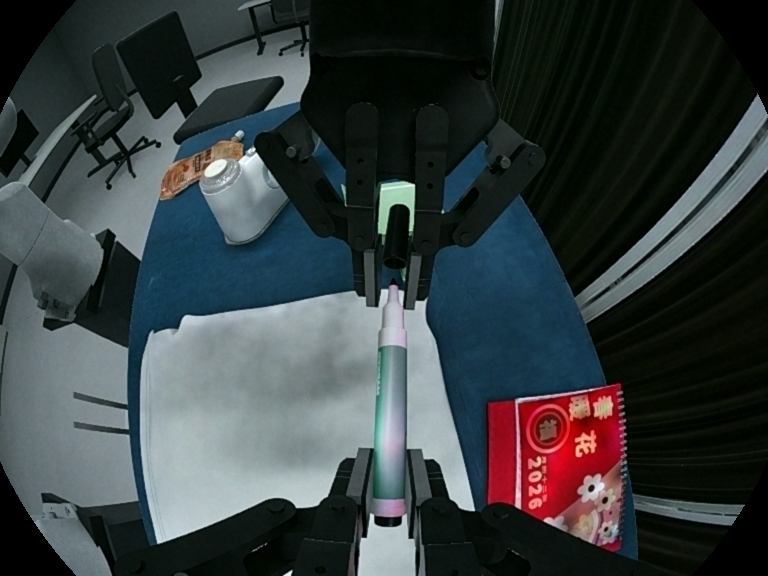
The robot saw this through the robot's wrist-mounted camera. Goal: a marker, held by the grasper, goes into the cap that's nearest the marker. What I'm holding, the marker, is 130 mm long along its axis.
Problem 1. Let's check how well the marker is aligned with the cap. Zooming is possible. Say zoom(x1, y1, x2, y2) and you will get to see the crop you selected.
zoom(360, 230, 460, 330)
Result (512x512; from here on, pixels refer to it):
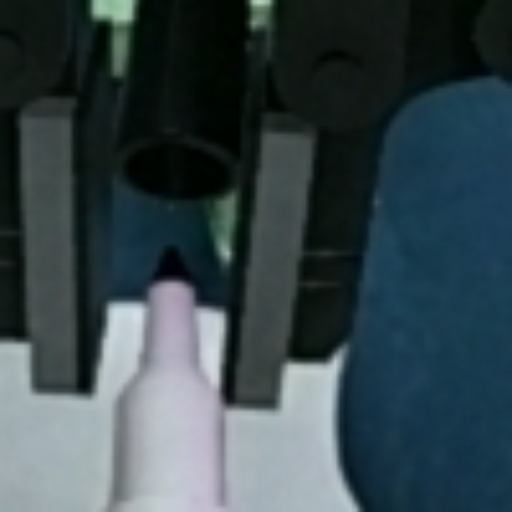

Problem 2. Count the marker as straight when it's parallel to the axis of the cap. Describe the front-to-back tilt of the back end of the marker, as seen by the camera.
Leaning toward the camera

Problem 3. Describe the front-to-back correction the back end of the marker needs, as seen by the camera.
Leaning away from the camera

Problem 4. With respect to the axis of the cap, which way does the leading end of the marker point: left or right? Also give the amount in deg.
left, 4°

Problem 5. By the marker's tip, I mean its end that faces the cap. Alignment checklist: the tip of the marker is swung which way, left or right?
left
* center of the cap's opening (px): (176, 172)
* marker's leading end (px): (171, 250)
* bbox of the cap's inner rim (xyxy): [123, 143, 229, 199]
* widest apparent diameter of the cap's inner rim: 106 px
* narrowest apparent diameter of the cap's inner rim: 55 px
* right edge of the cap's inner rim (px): (229, 178)
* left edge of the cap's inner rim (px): (123, 167)
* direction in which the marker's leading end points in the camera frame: [0.03, -0.84, 0.55]
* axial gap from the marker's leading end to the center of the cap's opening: 10.5 mm
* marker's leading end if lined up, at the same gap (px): (168, 251)
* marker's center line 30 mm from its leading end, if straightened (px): (146, 501)
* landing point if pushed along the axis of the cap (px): (179, 171)
